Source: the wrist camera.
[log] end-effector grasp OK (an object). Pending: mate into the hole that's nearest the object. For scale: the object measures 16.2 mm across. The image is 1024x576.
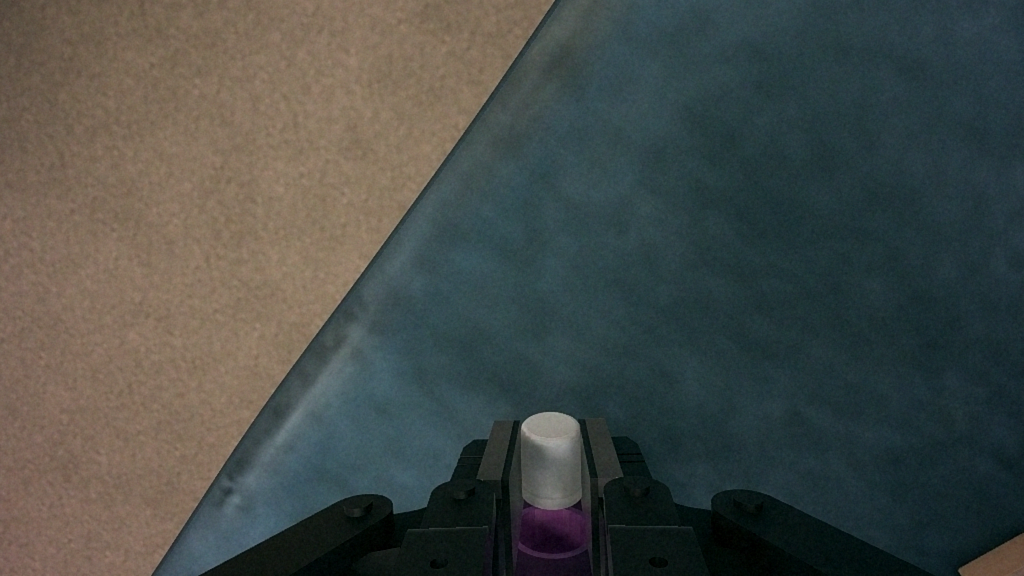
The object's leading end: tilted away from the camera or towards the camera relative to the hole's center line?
away
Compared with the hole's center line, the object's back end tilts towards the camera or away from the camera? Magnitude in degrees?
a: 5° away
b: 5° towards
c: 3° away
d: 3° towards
b
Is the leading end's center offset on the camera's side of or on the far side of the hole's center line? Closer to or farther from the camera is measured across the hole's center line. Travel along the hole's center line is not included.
camera's side
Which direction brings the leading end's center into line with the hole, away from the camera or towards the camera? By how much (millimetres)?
3.5 mm away
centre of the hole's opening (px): (551, 529)
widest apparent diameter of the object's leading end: 63 px
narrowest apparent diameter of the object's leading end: 40 px
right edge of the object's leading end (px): (583, 489)
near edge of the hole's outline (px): (552, 553)
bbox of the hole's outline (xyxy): [514, 507, 589, 553]
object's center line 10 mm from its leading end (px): (551, 455)
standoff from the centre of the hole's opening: 13.9 mm
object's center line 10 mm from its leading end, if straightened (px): (551, 453)
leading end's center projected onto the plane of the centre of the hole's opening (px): (552, 537)
